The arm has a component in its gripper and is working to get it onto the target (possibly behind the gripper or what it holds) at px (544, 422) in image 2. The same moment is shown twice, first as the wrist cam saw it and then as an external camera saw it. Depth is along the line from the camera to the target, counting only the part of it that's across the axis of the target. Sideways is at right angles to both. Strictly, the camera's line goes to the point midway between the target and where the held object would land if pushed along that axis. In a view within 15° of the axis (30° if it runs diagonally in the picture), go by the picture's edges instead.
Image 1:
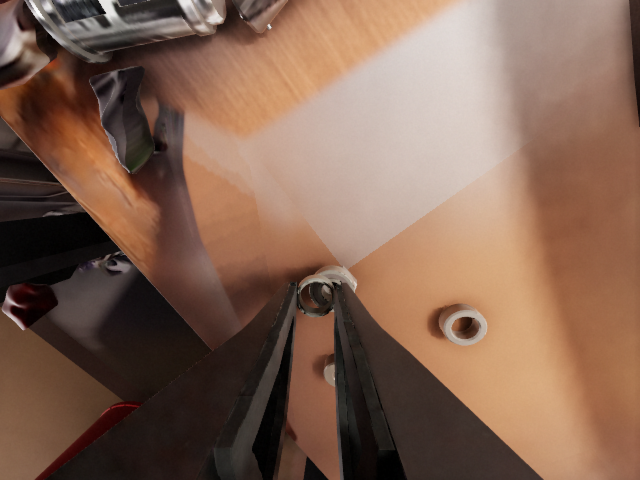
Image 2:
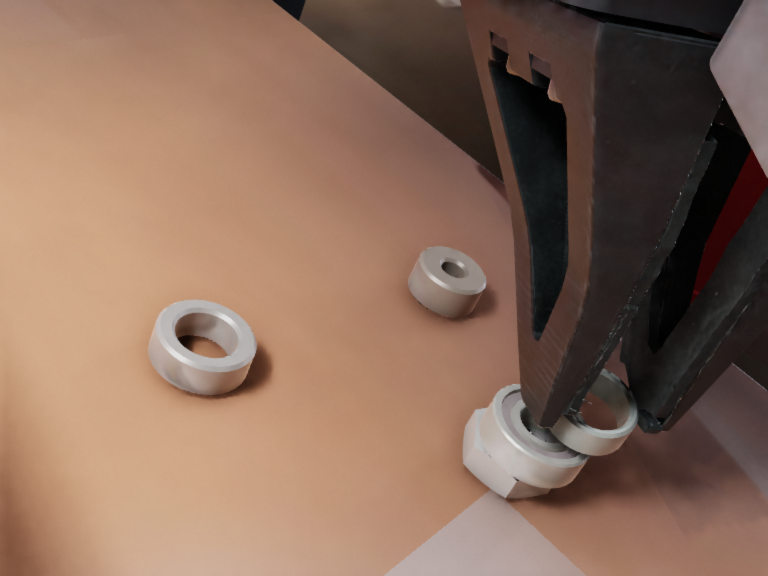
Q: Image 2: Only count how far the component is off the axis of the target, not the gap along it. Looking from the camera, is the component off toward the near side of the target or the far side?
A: Far side

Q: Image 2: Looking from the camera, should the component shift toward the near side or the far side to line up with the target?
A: Near side

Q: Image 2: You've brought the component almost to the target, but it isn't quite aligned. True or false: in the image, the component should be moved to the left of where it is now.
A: True

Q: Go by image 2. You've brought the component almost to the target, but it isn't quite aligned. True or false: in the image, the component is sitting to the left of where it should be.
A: False

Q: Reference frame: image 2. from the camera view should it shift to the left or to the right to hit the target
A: to the left

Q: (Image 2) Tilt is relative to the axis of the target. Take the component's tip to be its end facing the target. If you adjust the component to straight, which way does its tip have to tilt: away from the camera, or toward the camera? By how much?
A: Toward the camera, 10 degrees
